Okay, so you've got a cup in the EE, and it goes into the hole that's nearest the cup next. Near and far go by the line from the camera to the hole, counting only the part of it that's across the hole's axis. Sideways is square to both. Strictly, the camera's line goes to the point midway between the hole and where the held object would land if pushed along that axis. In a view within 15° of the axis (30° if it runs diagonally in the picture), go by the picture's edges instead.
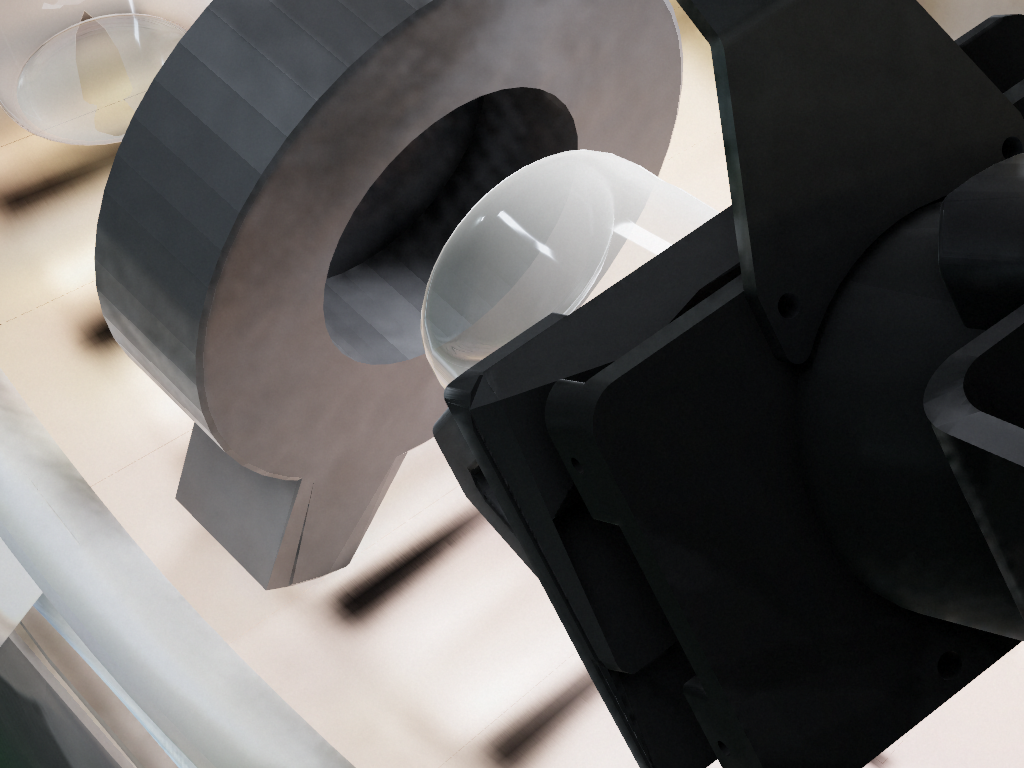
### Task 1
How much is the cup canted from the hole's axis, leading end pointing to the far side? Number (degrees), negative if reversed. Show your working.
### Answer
Leading end at [523, 261]
10 mm back along its center line: [560, 293]
If it were straight, that would be at [562, 295]
The difference has a component of 2.3 px to the near side
At about 2.84 px/mm, that's 2.3 / 2.84 = 0.8 mm
Its tail end leans asin(0.8 / 10) = 5° that way, so its leading end points to the far side
Answer: 5

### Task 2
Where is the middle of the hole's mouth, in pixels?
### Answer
[454, 229]

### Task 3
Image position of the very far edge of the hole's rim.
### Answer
[516, 282]

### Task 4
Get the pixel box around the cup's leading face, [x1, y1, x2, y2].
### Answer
[415, 145, 626, 373]

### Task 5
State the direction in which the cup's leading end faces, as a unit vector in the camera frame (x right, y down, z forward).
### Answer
[-0.62, -0.56, 0.54]

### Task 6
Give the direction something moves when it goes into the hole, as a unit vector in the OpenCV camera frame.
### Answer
[-0.66, -0.59, 0.47]

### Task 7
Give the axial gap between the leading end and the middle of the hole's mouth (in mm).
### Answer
14.9 mm

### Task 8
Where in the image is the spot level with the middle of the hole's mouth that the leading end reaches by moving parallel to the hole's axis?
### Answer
[466, 213]
